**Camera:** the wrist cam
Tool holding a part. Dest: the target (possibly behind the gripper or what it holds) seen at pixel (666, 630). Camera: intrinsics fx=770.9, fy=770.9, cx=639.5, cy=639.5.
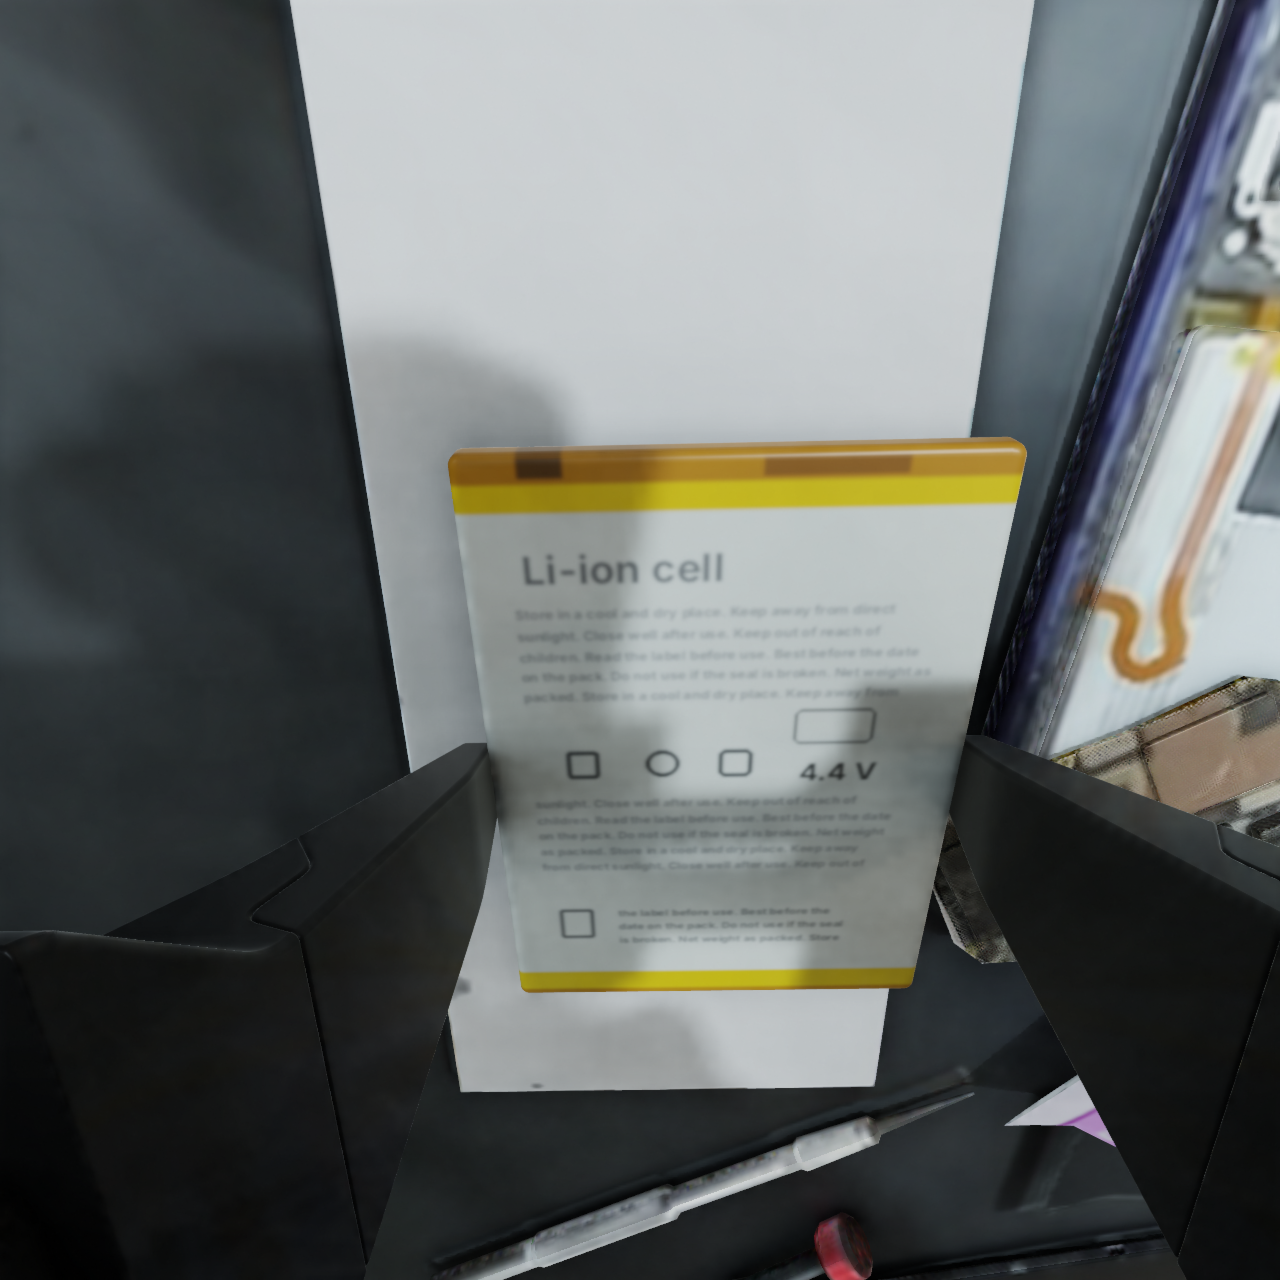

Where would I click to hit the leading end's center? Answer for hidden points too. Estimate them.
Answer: x=721, y=757
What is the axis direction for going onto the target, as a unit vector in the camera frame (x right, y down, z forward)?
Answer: [-0.01, -0.39, 0.92]
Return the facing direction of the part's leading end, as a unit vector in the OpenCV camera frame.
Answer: [0.00, -0.47, 0.88]
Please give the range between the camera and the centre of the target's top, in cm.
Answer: 13.0 cm
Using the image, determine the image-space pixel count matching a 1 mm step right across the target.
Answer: 5.9
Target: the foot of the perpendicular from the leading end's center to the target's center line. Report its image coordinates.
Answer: x=674, y=702
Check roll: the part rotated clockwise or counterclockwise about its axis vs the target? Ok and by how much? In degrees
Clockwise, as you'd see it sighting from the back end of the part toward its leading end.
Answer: 0°
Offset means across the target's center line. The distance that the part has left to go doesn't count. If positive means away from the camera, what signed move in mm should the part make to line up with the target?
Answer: -9.7 mm
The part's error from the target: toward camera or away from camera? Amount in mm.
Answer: Away from camera, 9.7 mm.
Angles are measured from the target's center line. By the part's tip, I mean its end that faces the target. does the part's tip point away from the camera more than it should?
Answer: no
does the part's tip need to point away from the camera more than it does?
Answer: yes
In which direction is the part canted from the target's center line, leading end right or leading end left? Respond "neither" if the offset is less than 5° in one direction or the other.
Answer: neither
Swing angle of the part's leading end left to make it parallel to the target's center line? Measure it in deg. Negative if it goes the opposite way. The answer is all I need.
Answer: 1
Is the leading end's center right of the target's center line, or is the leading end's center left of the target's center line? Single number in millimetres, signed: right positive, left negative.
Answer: 5.3
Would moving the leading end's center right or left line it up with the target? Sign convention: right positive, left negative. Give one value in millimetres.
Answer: -5.3
